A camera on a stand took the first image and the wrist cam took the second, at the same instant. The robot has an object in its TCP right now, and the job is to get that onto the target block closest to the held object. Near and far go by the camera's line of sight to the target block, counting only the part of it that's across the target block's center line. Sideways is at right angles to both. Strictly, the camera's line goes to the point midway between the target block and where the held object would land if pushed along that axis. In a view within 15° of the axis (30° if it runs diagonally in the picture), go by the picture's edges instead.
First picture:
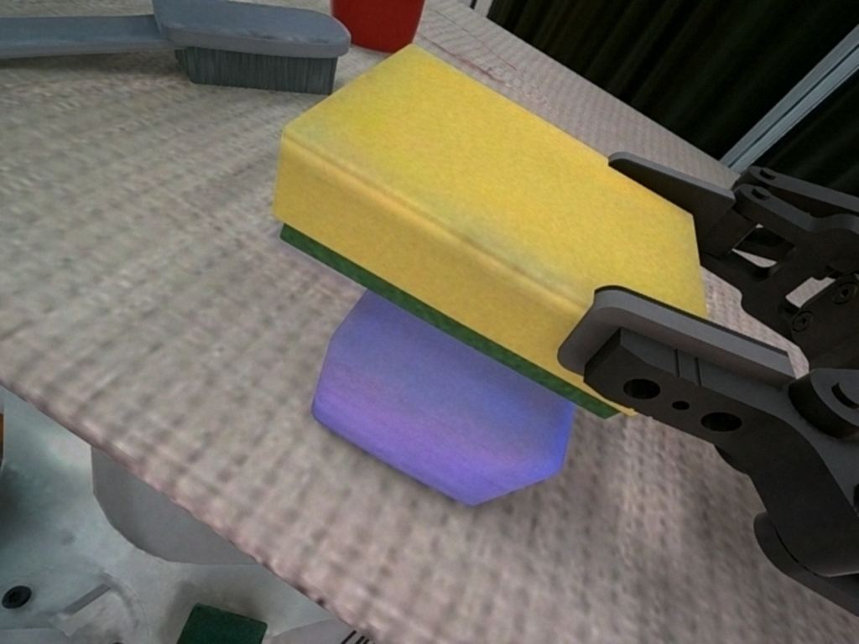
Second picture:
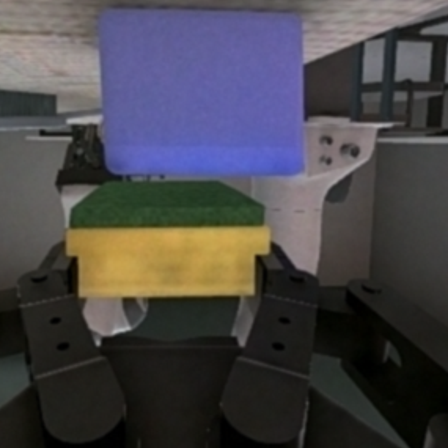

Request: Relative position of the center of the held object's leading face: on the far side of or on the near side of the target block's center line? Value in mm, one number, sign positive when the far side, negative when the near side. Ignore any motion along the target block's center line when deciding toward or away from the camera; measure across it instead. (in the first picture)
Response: 11.2
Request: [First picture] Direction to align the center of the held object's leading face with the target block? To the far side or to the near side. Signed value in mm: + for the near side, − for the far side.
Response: 11.2
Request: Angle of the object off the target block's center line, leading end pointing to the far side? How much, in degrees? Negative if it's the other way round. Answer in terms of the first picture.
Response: 1.2
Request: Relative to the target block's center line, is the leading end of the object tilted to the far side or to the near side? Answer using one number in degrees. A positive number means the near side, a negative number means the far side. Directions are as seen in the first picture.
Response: -1.2
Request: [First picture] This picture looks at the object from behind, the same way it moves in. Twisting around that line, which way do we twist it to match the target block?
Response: Clockwise.
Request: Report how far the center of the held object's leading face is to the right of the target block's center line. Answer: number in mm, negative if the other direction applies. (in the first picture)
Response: -13.0
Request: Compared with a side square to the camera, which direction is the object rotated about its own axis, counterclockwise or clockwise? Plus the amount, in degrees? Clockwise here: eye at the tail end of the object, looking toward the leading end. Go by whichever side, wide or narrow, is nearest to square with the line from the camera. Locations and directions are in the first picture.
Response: Counterclockwise, 5.2°
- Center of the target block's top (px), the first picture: (485, 320)
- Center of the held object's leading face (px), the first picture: (479, 256)
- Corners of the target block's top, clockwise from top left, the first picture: (431, 211), (592, 308), (562, 479), (327, 339)
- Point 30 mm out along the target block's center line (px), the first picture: (539, 252)
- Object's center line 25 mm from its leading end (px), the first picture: (521, 191)
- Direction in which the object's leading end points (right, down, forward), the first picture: [-0.34, 0.54, 0.76]
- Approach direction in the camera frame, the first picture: [-0.34, 0.56, 0.75]
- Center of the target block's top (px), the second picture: (195, 170)
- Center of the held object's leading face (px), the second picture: (164, 190)
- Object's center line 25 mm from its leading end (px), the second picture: (164, 243)
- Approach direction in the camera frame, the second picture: [0.01, -1.00, -0.09]
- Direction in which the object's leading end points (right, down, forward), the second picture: [-0.01, -1.00, -0.08]
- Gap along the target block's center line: 10.3 mm
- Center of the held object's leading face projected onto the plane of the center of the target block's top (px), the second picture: (164, 168)
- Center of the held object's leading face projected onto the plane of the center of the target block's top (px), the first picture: (465, 277)
